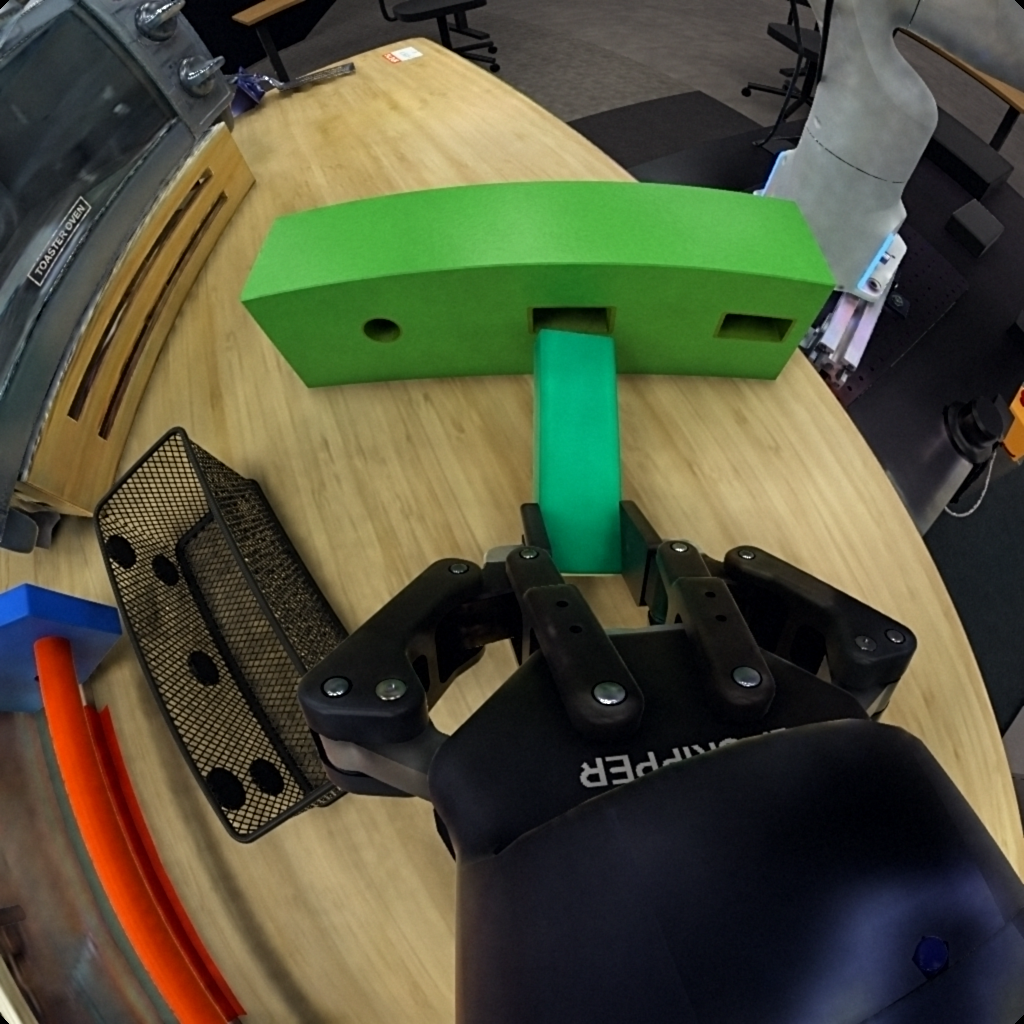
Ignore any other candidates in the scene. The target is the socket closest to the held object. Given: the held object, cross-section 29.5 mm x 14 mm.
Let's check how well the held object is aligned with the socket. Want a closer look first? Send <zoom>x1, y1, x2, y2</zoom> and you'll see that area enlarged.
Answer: <zoom>350, 170, 800, 620</zoom>
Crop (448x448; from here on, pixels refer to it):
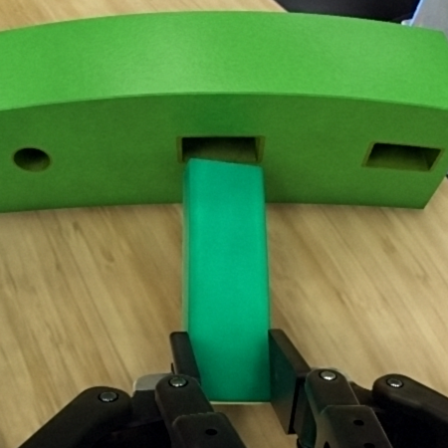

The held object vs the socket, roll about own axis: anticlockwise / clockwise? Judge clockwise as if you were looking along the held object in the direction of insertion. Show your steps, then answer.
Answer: Across its leading end, its midline runs from [185, 165] to [257, 174]
Matched to the socket, that would run from [185, 170] to [259, 170]
So it's rolled about 13° clockwise
So: clockwise

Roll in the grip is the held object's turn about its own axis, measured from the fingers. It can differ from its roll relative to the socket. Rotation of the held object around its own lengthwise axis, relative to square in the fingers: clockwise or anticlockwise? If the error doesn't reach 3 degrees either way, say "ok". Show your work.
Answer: Across its leading end, its midline runs from [185, 165] to [257, 174]
Square in the fingers, that would run from [185, 167] to [258, 172]
So it's rolled about 6° clockwise
So: clockwise

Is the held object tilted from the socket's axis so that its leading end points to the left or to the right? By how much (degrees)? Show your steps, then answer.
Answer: Leading end at [222, 169]
50 mm back along its center line: [225, 290]
If it were straight, that would be at [227, 283]
The difference has a component of 2.7 px to the left
At about 2.81 px/mm, that's 2.7 / 2.81 = 1.0 mm
Its tail end leans asin(1.0 / 50) = 1° that way, so its leading end points to the right
So: right, 1 degree

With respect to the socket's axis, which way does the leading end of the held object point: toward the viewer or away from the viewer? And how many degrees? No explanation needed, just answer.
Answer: toward, 8 degrees

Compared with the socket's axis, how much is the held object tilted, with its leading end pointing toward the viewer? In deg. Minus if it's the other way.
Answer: 8

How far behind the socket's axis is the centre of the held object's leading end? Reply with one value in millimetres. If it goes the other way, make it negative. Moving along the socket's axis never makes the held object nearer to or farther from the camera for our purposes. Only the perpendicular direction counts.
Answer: 1.9

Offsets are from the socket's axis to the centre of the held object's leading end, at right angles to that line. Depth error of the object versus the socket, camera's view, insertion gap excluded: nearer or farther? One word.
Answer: farther

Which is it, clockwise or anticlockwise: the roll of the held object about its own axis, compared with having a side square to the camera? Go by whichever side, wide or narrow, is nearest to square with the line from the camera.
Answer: clockwise
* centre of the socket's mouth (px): [220, 149]
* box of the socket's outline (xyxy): [180, 137, 260, 162]
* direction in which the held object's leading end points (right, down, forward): [0.02, -0.98, 0.18]
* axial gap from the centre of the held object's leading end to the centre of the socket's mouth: 9.1 mm
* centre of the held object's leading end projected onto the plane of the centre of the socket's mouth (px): [221, 152]
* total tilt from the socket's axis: 8 degrees
